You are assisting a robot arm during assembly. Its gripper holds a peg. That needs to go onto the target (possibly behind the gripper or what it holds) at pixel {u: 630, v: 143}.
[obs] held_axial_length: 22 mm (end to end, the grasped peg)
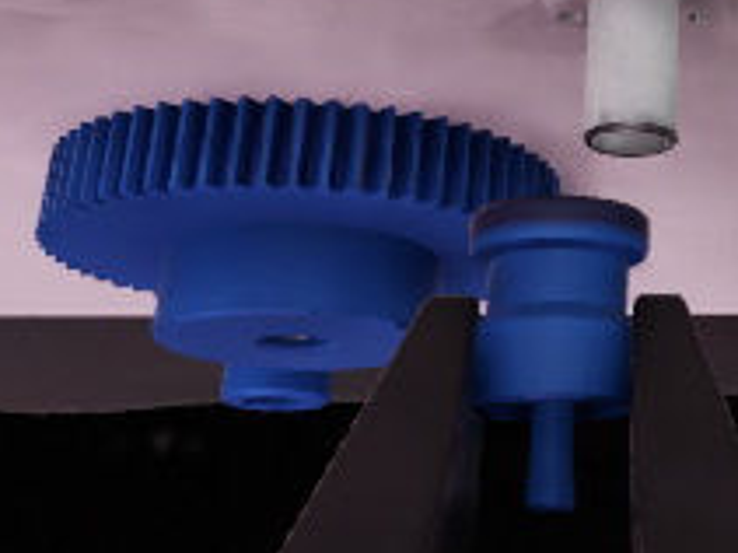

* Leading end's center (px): (560, 216)
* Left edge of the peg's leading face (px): (470, 215)
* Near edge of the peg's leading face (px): (559, 193)
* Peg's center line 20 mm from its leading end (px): (550, 480)
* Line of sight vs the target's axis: 71 degrees
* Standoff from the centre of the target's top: 9.2 mm
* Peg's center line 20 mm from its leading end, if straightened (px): (548, 478)
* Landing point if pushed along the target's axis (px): (565, 108)

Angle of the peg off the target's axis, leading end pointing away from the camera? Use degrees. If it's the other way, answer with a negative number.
-2

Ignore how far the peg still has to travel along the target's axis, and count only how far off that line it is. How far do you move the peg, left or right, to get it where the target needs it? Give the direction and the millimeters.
5.6 mm right

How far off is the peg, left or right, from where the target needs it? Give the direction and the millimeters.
5.6 mm left

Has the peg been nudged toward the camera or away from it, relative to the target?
Toward it

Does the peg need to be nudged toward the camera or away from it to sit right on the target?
Away from it
